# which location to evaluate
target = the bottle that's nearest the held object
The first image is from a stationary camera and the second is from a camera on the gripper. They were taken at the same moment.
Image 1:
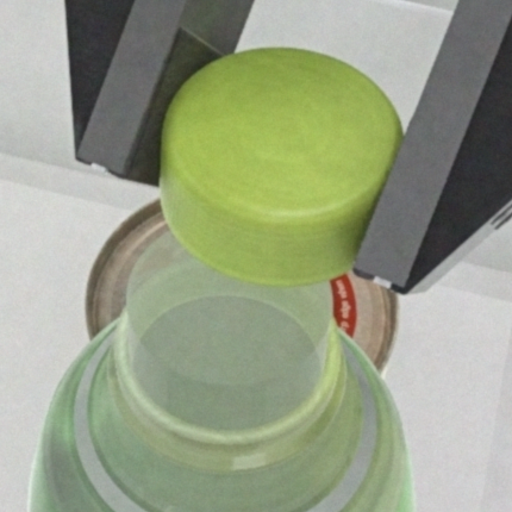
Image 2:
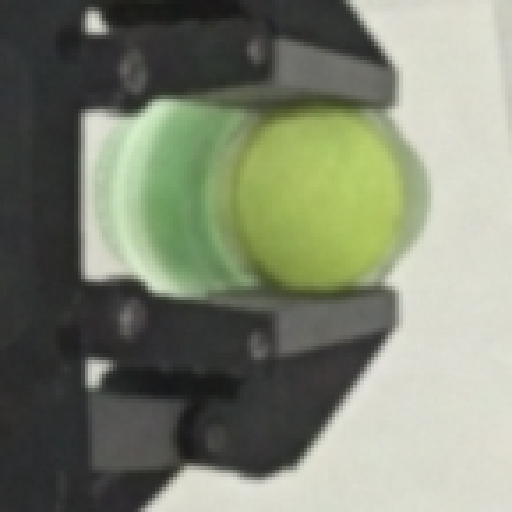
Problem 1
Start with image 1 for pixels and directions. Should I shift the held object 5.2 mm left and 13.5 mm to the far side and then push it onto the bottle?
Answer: Not yet. That move goes the wrong way. Move the held object 5.2 mm left and 13.5 mm to the near side. Then guide it straight on.
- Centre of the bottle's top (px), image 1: (228, 296)
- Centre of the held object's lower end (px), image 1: (277, 191)
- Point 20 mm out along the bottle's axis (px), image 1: (233, 192)
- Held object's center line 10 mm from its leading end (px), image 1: (283, 139)
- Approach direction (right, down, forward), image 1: [0.00, 0.62, 0.78]
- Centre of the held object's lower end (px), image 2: (297, 199)
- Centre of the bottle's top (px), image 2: (366, 197)
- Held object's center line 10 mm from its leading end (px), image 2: (316, 198)
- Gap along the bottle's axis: 4.6 mm
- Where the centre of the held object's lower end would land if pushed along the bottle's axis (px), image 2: (289, 198)
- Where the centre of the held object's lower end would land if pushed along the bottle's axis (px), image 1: (275, 214)
